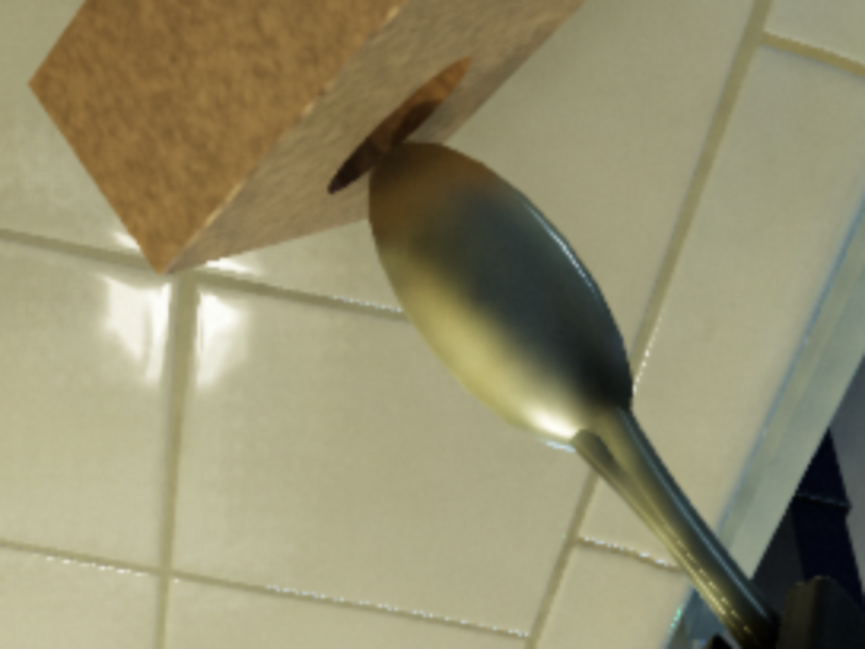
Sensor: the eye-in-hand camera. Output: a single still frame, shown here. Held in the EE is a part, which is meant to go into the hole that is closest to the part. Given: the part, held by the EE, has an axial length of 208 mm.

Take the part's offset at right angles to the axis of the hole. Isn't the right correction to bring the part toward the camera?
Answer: Yes
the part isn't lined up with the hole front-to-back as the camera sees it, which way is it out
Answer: back, away from the camera
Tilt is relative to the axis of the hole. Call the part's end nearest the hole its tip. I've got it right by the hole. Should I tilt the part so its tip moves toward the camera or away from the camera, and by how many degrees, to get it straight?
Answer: Tip away from the camera, 3°
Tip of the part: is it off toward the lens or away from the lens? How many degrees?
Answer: Toward the lens, 3°
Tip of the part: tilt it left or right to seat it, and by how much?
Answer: Right by 2°
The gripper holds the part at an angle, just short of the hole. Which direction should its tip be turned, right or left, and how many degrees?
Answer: Right, 2 degrees
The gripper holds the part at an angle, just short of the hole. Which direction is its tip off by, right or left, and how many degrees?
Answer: Left, 2 degrees
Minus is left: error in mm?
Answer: -4.5 mm
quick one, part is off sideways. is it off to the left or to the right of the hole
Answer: to the left
